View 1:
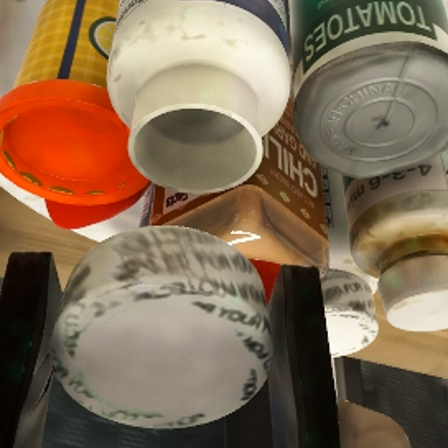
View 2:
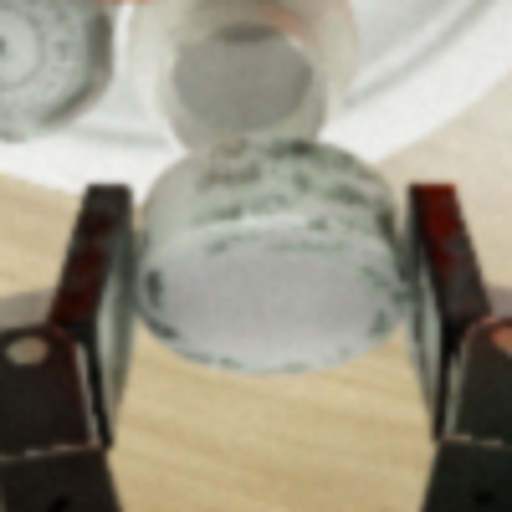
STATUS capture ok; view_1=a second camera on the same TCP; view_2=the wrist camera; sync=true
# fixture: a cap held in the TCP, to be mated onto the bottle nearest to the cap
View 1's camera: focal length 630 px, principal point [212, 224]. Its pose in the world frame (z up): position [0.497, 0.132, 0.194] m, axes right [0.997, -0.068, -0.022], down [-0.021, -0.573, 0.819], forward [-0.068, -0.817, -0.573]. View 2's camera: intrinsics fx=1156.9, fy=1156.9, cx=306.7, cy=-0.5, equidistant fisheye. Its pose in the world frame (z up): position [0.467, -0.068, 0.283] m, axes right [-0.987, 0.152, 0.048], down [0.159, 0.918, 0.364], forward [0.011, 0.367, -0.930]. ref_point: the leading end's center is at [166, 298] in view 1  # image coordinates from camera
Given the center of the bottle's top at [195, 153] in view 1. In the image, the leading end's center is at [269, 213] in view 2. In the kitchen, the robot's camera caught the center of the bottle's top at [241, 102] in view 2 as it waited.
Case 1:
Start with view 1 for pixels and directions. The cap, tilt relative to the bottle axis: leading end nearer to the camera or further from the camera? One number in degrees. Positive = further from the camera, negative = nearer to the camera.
19
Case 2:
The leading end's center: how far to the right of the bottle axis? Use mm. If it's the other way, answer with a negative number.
-4
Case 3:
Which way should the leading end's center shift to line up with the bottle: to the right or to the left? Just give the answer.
right
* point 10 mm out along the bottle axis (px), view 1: [193, 187]
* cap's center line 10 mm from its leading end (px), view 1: [164, 335]
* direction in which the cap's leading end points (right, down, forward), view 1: [-0.02, -0.59, 0.81]
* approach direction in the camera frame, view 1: [0.02, -0.82, 0.57]
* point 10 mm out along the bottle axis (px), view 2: [241, 128]
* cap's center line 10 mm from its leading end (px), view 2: [270, 267]
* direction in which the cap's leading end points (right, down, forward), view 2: [-0.04, -0.65, 0.76]
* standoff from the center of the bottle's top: 38 mm
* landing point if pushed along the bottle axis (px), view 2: [265, 101]
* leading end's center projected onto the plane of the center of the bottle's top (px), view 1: [177, 152]
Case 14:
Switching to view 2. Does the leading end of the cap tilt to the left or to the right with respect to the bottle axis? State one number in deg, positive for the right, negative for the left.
0
